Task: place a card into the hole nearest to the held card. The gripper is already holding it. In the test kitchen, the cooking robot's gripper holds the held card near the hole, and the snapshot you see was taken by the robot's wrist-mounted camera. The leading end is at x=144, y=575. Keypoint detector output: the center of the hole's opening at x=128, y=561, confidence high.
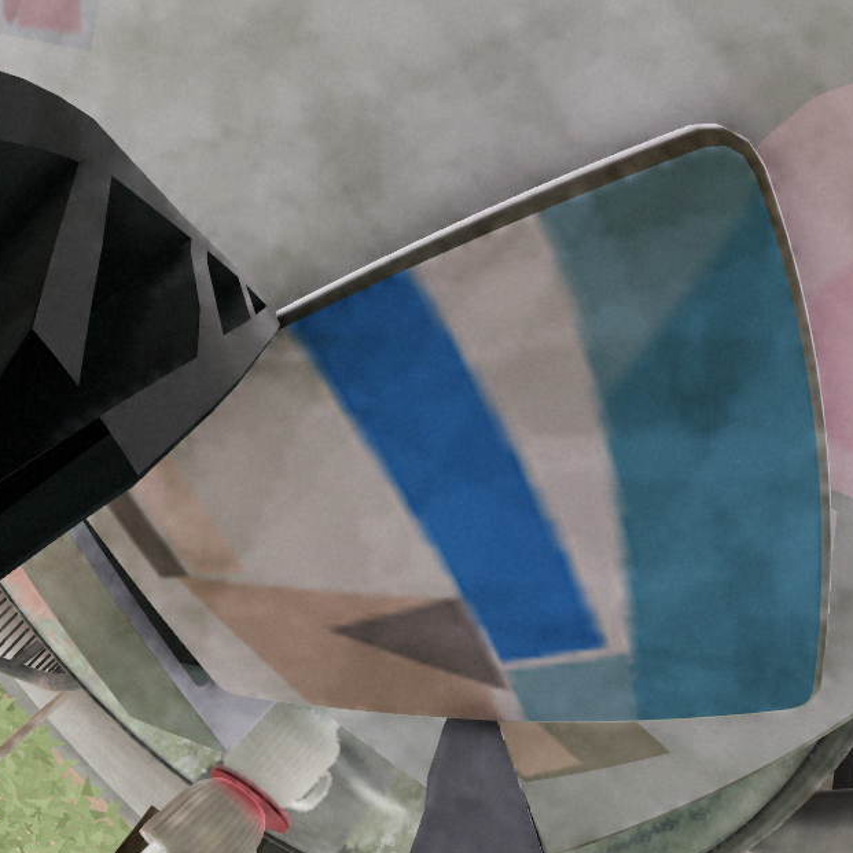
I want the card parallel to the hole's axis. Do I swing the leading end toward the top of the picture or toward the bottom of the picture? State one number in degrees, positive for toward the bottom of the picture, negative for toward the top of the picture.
1
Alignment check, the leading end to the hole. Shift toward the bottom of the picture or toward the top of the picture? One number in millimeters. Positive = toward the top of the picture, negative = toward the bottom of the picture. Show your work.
Leading end at x=144, y=575, hole at x=128, y=561
Gap along the axis ≈ 6.8 mm
Pushed straight in, it lands at x=130, y=576
Its miss has a component of 14.8 px toward the bottom of the picture
Scale that way ≈ 4.84 px/mm
Offset = 14.8 / 4.84 = 3.1 mm
Answer: 3.1
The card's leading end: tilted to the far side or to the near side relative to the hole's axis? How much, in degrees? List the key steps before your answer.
If it were straight, the card would be seen about 26° from end-on
It's seen about 31° from end-on
Its rear end leans 31 - 26 = 5° to the far side, so its leading end points to the near side
Answer: Near side, 5 degrees
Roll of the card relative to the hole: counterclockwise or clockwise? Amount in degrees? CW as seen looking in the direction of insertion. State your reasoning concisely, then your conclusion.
Across its leading end, its midline runs from x=50, y=445 to x=229, y=681
Matched to the hole, that would run from x=61, y=437 to x=220, y=691
So it's rolled about 6° counterclockwise
Answer: Counterclockwise, 6 degrees
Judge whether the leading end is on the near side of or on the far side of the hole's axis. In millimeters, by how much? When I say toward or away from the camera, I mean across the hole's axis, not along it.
Near side, 0.1 mm
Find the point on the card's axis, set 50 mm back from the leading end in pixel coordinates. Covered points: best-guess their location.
x=344, y=556
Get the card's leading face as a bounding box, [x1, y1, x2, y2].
[37, 436, 237, 692]
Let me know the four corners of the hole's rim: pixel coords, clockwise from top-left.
x=30, y=436, x=58, y=419, x=221, y=669, x=199, y=690
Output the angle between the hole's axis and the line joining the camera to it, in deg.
24 degrees
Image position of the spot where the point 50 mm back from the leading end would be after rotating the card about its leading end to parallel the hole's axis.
x=317, y=556
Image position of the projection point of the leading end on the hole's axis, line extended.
x=142, y=559
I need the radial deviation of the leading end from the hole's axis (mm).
3.1 mm
